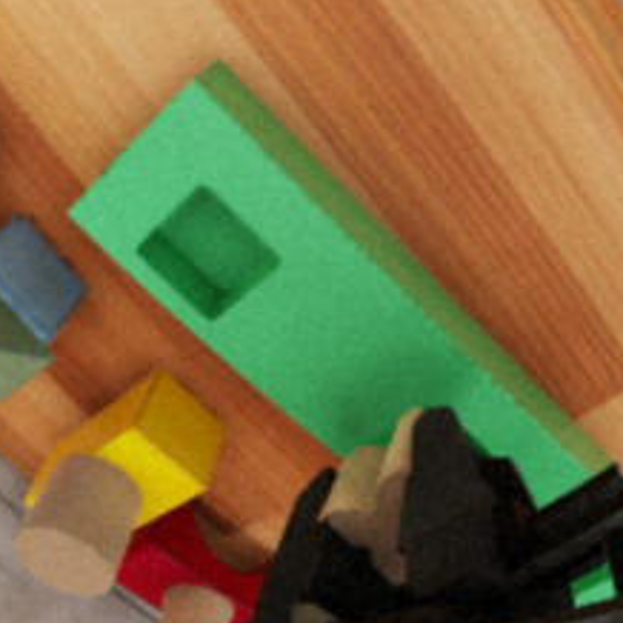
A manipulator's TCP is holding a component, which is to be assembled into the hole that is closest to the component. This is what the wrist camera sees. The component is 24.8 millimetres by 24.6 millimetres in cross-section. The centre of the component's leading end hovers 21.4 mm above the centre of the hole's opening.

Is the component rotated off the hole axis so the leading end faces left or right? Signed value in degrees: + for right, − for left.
9
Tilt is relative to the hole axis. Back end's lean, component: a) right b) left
b
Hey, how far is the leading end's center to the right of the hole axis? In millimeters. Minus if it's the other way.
-3
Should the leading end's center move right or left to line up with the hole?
Right
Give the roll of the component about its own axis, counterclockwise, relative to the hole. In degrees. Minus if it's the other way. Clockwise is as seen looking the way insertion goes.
2
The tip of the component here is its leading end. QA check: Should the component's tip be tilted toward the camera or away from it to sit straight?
The tip should be tilted 10° toward the camera.
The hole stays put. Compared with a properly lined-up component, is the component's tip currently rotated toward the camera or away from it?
The tip is rotated 10° away from the camera.
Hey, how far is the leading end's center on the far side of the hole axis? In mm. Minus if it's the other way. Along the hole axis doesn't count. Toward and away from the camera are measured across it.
-15
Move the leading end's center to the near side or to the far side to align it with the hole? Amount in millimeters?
15 mm to the far side
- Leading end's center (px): (414, 467)
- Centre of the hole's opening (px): (425, 452)
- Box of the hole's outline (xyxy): [356, 399, 494, 499]
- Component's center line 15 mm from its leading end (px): (403, 505)
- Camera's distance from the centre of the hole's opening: 19.4 cm
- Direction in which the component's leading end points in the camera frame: [0.19, -0.21, 0.96]
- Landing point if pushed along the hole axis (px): (413, 410)
